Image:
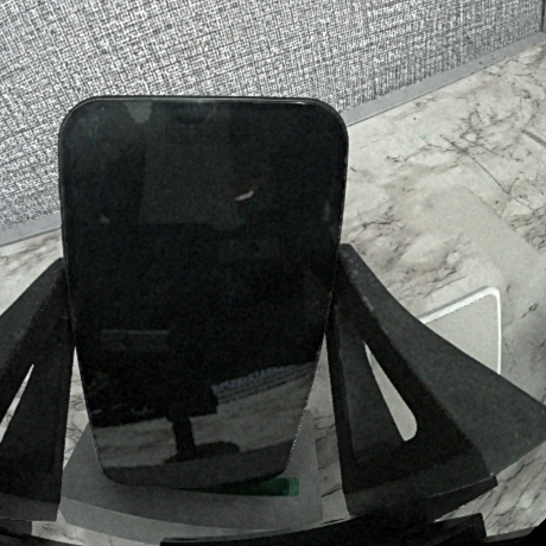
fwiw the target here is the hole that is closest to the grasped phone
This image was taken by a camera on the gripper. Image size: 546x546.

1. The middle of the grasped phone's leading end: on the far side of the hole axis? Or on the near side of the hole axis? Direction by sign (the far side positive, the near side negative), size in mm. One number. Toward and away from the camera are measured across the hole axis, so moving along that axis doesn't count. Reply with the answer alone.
0.1
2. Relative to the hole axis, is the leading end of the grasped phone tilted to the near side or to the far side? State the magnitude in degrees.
near side, 3°
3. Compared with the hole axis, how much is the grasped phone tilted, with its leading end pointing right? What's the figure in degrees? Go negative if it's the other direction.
1
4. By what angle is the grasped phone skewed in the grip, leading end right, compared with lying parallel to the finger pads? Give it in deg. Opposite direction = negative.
-1
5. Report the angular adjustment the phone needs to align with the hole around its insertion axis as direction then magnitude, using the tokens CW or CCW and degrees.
CW 10
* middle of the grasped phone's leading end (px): [194, 481]
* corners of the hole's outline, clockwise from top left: [113, 459], [288, 478], [289, 495], [107, 475]
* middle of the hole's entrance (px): [198, 483]
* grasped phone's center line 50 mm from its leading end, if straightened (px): [199, 413]
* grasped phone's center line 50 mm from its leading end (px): [198, 407]
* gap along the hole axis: 0.7 mm
